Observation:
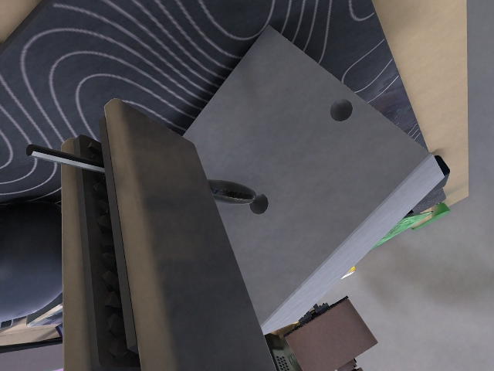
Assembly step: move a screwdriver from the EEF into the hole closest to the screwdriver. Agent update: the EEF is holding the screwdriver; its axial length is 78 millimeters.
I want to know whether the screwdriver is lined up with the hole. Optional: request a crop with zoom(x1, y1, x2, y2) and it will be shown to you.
zoom(190, 140, 310, 260)
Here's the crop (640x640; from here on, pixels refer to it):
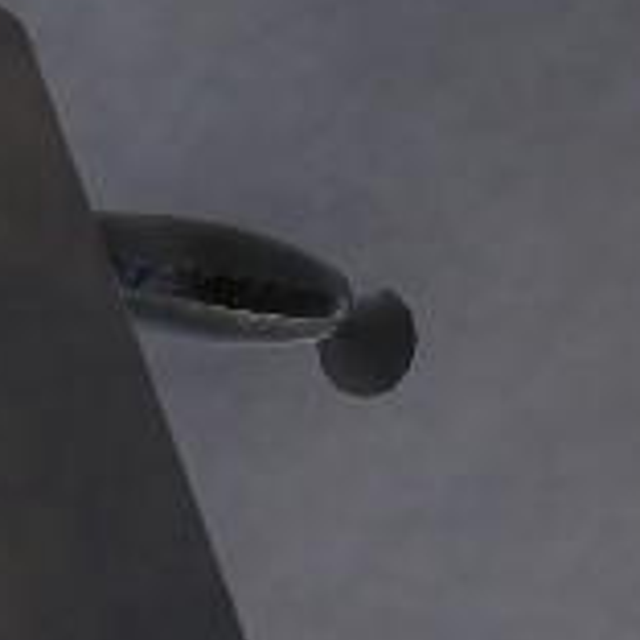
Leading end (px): (318, 301)
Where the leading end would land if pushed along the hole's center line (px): (408, 320)
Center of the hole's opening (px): (366, 340)
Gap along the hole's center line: 0.0127 m
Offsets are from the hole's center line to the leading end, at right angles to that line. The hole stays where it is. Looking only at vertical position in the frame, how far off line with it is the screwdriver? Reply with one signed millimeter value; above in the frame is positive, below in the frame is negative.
+1.9 mm
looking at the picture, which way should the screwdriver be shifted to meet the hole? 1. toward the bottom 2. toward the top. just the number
1
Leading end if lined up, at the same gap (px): (273, 323)
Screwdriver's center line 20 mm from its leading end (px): (143, 268)
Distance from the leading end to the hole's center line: 0.0035 m
